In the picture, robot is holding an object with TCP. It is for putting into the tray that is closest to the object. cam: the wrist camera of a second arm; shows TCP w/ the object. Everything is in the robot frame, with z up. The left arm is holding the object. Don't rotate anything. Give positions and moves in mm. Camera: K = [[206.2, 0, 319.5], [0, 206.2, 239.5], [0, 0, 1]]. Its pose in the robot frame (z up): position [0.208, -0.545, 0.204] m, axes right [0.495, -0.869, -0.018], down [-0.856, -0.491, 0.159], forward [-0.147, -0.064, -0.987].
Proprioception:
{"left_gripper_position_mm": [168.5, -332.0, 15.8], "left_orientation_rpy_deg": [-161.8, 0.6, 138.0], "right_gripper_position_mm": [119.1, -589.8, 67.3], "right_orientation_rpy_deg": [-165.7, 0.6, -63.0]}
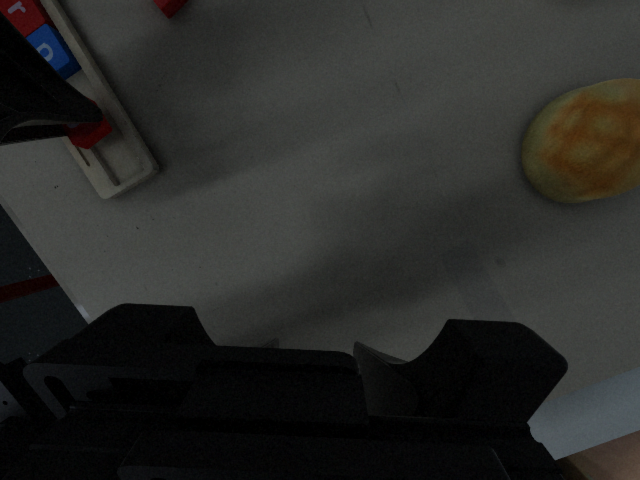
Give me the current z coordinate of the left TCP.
15.8 mm
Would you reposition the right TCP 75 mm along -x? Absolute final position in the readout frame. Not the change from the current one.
[44.1, -589.8, 67.3]
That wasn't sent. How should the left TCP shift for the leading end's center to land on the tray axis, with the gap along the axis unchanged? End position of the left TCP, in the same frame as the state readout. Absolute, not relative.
[170.3, -333.1, 15.8]
